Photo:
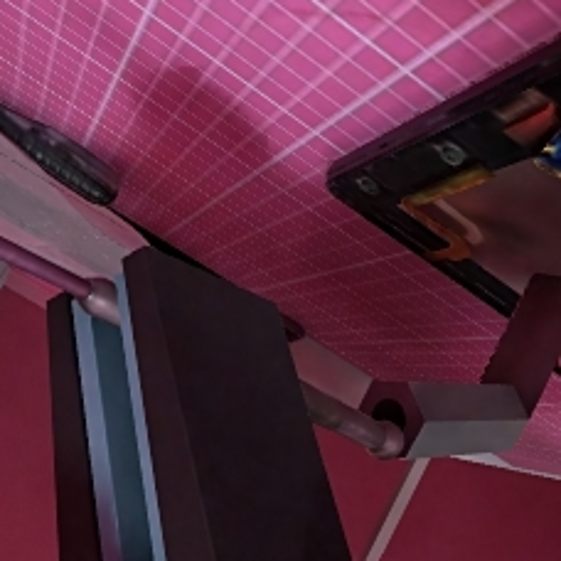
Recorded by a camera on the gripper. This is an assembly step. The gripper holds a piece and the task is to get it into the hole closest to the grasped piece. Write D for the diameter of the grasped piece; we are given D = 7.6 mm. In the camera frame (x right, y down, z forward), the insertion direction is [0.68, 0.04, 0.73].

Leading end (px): (388, 442)
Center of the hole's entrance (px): (388, 419)
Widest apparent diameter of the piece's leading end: 38 px
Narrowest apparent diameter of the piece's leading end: 32 px
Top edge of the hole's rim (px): (387, 398)
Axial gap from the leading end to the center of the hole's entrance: 2.8 mm
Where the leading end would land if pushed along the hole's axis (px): (396, 442)
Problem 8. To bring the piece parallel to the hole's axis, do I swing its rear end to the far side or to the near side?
Far side
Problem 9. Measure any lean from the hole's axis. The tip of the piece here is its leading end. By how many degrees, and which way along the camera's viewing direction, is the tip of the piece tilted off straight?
8° away from the camera
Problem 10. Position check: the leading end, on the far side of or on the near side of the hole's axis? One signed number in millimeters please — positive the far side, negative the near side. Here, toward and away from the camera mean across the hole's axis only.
-1.8
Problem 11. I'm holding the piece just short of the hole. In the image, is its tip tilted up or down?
Down
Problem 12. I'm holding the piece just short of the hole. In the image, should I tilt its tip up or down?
Up
